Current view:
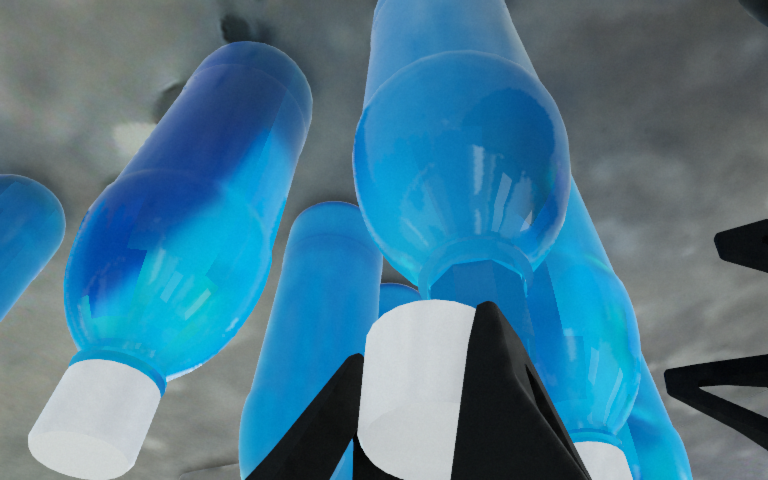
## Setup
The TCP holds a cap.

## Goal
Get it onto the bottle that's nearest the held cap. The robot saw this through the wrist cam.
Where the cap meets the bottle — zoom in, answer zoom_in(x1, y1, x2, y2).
zoom_in(140, 60, 560, 480)
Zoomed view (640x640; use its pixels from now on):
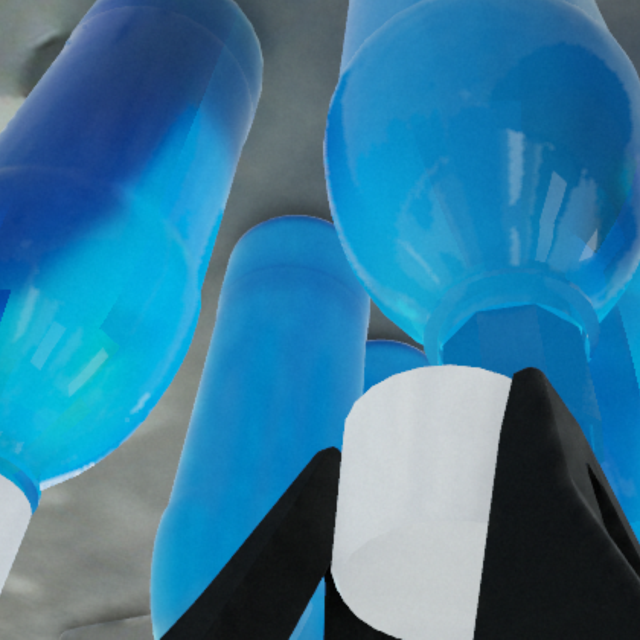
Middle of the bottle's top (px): [526, 450]
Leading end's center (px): [447, 439]
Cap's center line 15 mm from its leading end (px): [450, 526]
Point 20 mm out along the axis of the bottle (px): [543, 566]
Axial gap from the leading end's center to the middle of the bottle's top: 4.4 mm
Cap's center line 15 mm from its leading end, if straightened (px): [451, 528]
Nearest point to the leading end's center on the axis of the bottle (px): [529, 473]
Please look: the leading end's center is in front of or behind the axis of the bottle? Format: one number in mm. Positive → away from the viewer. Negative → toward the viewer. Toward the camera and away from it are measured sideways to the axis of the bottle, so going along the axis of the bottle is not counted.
-9.4
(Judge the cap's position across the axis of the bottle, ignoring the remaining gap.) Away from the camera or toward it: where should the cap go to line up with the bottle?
Away from it
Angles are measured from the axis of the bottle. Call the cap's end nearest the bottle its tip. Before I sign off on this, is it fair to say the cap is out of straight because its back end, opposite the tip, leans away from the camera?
No
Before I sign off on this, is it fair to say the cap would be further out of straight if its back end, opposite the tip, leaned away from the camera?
No
